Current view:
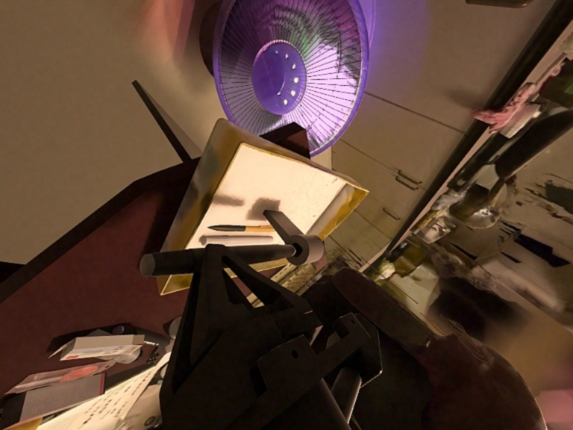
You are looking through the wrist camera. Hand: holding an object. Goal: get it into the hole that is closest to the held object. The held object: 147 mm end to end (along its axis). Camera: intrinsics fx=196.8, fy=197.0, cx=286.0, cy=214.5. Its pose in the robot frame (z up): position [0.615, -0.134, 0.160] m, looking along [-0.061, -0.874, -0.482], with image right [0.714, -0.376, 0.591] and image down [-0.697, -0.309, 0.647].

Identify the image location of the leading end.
(291, 250)
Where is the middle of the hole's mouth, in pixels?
(295, 250)
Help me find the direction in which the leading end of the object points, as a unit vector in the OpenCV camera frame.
[0.59, 0.09, 0.80]
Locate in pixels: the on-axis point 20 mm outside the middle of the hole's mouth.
(286, 251)
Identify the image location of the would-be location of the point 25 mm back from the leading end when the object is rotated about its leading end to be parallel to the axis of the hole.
(278, 252)
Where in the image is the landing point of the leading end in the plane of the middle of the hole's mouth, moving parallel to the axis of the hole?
(299, 249)
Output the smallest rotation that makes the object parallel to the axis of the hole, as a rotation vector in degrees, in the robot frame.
[1, 0, 1]
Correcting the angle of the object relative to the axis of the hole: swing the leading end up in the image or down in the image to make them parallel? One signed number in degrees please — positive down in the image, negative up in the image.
-1.2
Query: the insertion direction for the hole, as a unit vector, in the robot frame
[0.32, -0.95, 0.00]
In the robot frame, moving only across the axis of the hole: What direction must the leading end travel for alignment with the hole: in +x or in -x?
-x
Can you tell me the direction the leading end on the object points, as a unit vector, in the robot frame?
[0.31, -0.95, 0.02]
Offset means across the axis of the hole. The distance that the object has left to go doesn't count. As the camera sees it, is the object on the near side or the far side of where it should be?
the near side
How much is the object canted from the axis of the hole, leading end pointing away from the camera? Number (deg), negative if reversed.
0.0
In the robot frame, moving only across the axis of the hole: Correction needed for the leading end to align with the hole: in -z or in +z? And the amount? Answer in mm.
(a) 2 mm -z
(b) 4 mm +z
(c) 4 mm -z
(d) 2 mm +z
c
